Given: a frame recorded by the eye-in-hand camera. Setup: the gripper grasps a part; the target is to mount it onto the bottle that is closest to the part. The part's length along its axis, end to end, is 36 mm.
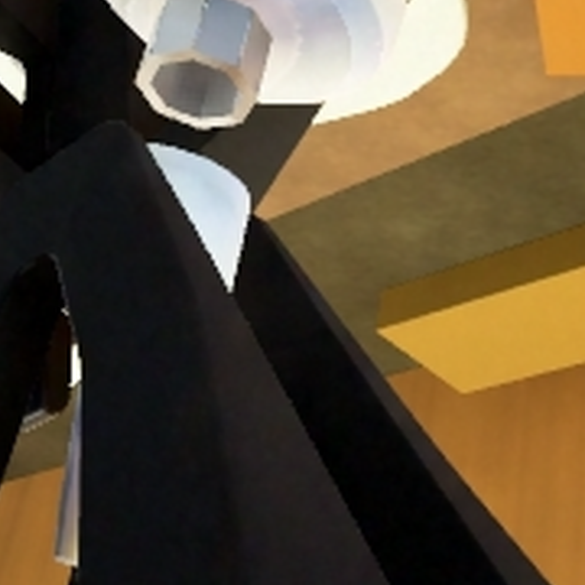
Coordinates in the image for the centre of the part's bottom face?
(165, 187)
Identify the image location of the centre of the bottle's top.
(195, 90)
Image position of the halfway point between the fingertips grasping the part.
(140, 204)
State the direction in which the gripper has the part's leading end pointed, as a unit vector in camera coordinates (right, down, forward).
[0.20, -0.82, 0.53]
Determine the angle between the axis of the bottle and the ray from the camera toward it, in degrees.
53°
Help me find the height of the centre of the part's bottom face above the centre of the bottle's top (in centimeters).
1.2 cm
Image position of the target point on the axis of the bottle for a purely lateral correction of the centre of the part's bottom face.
(167, 184)
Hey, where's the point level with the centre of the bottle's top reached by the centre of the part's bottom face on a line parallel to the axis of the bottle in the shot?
(194, 93)
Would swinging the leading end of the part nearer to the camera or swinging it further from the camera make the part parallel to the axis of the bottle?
Further
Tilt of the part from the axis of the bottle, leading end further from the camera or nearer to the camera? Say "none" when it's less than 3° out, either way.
Nearer
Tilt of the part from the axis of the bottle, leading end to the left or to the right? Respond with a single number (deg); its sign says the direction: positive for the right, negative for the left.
-2
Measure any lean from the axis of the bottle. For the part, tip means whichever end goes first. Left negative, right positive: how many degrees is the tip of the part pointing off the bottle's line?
-2°
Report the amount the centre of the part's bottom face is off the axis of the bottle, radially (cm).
0.1 cm
